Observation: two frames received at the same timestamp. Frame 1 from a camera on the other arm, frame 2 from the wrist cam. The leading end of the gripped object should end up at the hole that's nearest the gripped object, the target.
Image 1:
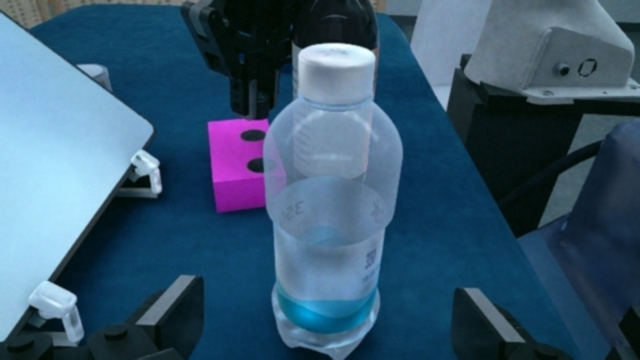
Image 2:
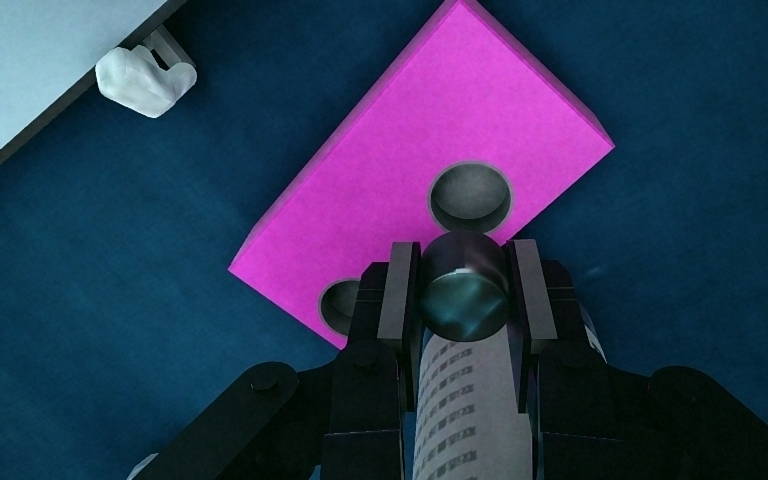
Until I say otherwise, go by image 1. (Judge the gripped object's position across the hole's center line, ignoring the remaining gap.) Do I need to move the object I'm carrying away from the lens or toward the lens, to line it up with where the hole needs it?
I need to move it away from the lens.
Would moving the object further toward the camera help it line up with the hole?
No
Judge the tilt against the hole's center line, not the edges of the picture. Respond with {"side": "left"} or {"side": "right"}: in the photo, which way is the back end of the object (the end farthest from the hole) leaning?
{"side": "right"}
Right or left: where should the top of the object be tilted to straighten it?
left
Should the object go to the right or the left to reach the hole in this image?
The left
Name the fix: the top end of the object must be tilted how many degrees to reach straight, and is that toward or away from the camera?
3 degrees away from the camera
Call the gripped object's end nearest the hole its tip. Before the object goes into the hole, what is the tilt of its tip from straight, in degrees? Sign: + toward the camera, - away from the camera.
-3°
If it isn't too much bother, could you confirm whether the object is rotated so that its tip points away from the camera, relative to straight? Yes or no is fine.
Yes
